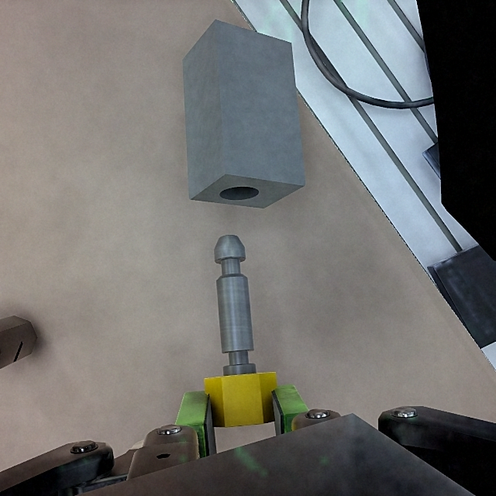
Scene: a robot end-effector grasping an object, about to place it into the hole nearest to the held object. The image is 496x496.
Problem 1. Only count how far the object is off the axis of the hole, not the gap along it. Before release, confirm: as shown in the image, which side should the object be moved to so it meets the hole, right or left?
Right
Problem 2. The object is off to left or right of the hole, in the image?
Left
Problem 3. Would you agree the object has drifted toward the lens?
No
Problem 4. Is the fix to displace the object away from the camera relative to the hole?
No
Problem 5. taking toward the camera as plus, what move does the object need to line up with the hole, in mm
+3 mm
